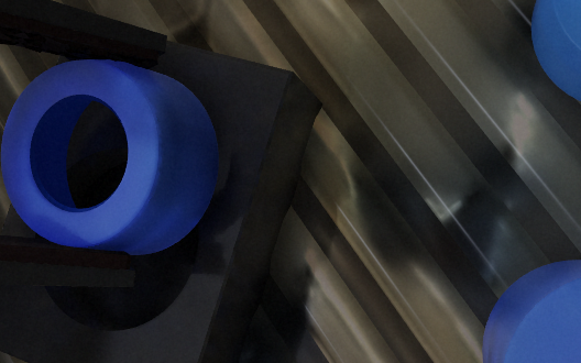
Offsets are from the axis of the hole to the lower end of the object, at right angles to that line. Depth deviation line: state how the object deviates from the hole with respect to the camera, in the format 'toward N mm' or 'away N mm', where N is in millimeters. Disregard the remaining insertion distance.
toward 3.3 mm
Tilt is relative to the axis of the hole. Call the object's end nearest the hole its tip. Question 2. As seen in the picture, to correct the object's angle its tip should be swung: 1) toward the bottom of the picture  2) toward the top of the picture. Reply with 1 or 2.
1
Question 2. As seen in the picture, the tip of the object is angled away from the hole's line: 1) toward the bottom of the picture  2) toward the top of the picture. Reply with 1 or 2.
2
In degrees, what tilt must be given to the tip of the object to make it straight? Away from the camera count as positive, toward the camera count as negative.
+2°
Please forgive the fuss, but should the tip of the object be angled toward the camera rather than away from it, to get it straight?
No
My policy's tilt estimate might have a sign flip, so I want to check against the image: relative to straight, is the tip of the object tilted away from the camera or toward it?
The tip is tilted toward the camera.
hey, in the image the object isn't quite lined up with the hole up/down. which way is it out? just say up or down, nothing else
up
